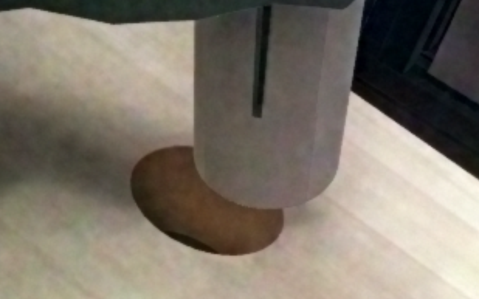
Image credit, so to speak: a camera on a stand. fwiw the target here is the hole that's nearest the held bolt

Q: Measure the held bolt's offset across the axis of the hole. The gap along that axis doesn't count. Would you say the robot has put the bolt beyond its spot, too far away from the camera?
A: Yes
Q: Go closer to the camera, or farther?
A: Closer.
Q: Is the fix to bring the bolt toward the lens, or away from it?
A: Toward the lens, 1.2 mm.
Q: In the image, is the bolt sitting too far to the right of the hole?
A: Yes
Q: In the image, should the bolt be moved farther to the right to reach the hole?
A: No
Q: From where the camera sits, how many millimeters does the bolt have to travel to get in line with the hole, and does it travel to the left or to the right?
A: 3.7 mm, to the left
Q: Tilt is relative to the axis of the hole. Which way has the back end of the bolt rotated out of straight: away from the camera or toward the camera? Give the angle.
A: Toward the camera, 10°
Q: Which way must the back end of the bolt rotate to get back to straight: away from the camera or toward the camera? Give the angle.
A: Away from the camera, 10°
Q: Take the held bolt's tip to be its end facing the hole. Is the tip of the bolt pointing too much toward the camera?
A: No
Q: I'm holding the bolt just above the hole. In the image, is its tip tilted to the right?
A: Yes
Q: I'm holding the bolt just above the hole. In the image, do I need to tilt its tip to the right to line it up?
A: No
